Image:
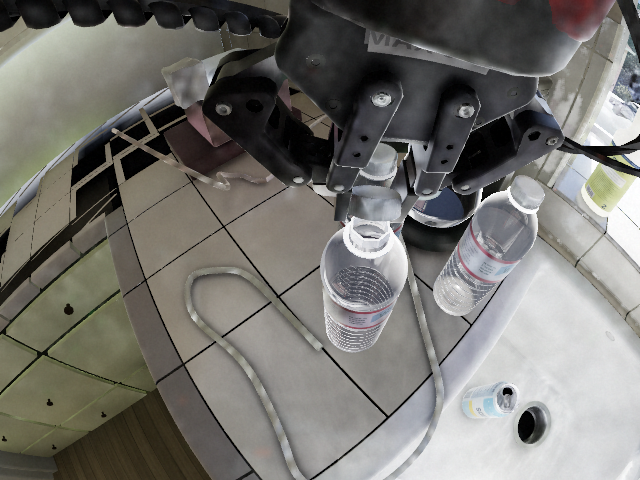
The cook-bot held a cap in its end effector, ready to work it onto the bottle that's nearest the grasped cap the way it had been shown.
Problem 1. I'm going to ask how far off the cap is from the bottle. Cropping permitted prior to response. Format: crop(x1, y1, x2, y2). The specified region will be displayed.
crop(320, 160, 420, 260)
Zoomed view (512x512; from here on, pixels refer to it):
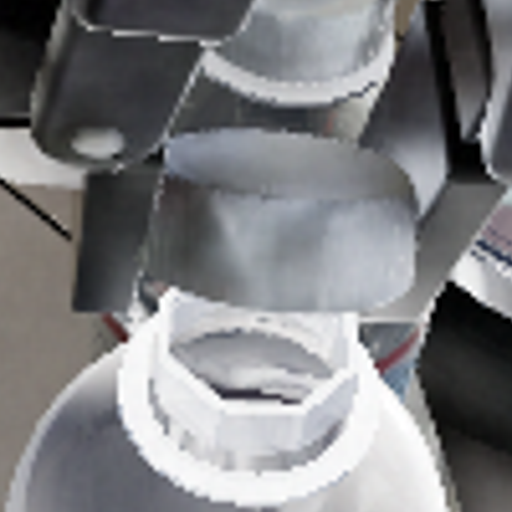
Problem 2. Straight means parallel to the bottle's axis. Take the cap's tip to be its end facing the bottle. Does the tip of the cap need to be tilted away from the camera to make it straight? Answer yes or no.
yes
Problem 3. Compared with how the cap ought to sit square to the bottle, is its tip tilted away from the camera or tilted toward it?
Toward it
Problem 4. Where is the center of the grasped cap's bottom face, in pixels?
(273,264)
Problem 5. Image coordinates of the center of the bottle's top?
(258,331)
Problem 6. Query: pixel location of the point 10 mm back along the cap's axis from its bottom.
(281,174)
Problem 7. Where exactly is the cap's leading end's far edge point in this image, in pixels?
(281,223)
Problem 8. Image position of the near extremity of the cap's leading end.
(262,314)
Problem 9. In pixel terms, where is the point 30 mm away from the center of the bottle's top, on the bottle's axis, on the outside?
(285,139)
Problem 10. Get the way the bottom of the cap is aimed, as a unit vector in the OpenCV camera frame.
[-0.02, 0.90, 0.43]
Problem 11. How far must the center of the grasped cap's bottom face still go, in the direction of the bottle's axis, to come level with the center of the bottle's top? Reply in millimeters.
12.1 mm
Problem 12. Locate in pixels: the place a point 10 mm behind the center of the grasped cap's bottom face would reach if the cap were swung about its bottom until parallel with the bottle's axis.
(282,199)
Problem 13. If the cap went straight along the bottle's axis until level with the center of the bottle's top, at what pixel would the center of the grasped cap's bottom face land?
(262,335)
